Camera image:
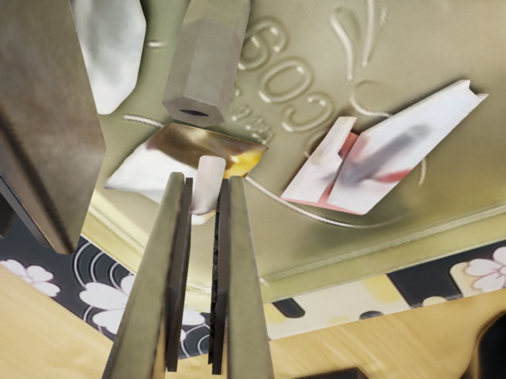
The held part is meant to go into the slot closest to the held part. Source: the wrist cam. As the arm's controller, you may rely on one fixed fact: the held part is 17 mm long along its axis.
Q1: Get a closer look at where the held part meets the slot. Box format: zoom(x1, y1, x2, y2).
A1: zoom(140, 80, 300, 240)
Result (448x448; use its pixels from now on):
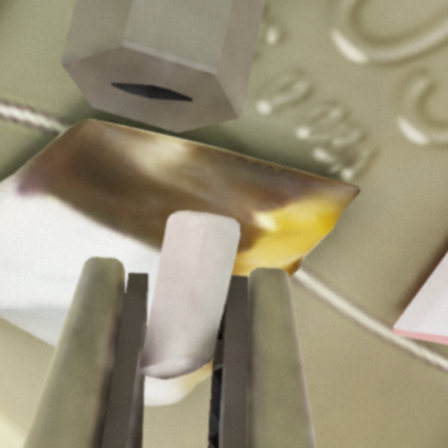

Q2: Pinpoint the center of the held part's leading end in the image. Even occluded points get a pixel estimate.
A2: (206, 212)

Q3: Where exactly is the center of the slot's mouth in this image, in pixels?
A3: (151, 91)

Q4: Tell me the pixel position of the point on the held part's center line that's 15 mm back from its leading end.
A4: (175, 361)

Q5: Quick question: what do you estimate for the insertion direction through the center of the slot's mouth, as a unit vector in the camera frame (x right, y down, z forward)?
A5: [0.18, -0.93, 0.31]

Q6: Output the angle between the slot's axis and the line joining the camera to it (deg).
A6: 65 degrees

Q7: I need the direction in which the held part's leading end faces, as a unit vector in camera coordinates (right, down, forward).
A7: [0.18, -0.95, 0.25]

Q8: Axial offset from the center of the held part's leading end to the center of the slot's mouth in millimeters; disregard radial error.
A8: 11.5 mm

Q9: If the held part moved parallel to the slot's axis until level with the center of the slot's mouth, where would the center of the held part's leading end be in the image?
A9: (229, 107)

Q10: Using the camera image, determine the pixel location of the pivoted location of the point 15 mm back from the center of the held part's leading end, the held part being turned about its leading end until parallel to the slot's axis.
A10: (175, 358)

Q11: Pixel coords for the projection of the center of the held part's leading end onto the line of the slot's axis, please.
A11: (126, 197)

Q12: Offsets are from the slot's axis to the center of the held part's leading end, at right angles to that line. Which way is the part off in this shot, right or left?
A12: It's off to the right.

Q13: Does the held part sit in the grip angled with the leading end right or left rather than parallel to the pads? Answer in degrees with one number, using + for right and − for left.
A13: 8

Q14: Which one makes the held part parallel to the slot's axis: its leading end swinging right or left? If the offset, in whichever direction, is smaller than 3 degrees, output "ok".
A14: ok

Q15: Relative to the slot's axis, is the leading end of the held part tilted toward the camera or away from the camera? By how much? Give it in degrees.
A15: Toward, 3 degrees

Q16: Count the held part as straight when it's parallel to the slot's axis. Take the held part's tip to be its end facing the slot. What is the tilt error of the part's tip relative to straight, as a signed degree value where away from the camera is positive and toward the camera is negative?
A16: -3°

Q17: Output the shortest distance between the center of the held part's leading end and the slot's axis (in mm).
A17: 7.9 mm
